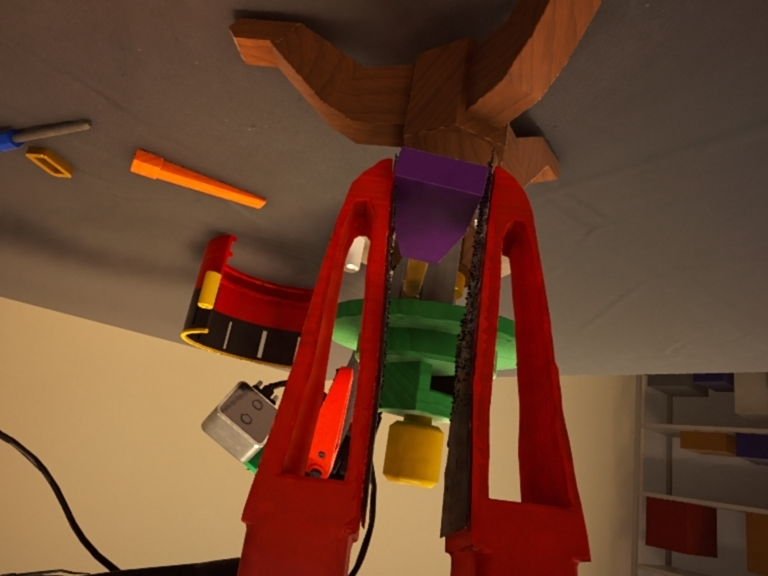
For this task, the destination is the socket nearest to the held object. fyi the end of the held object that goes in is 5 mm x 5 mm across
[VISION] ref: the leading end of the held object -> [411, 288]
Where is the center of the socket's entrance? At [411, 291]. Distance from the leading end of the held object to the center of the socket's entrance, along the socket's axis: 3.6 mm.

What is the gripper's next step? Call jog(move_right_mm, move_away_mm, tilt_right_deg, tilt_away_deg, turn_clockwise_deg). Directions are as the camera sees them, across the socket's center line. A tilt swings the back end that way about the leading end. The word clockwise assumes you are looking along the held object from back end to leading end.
jog(-0.2, 0.2, -5, 2, -5)
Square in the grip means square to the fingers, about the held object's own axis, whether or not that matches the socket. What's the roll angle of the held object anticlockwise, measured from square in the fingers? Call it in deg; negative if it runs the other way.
-7.8
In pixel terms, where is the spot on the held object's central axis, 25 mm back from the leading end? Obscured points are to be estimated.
[418, 261]
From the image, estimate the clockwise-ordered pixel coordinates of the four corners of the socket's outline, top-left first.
[403, 281], [421, 284], [419, 302], [400, 299]
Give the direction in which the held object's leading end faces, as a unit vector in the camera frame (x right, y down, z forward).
[-0.02, 0.28, 0.96]
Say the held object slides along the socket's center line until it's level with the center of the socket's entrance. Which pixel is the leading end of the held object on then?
[411, 292]
